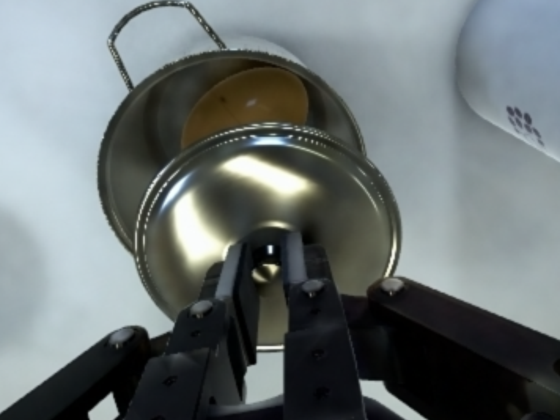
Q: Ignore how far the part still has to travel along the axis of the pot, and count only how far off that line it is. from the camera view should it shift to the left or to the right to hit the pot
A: to the left

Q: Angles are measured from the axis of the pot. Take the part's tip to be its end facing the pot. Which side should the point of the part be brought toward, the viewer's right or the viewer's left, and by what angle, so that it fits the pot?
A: The viewer's left, 3°

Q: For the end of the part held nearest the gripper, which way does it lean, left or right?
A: left

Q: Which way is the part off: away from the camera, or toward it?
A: away

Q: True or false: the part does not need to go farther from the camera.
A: True

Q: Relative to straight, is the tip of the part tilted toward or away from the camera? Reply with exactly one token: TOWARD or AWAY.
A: TOWARD

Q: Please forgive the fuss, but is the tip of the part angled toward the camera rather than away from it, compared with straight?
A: Yes

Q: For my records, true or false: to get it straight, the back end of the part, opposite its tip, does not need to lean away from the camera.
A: True
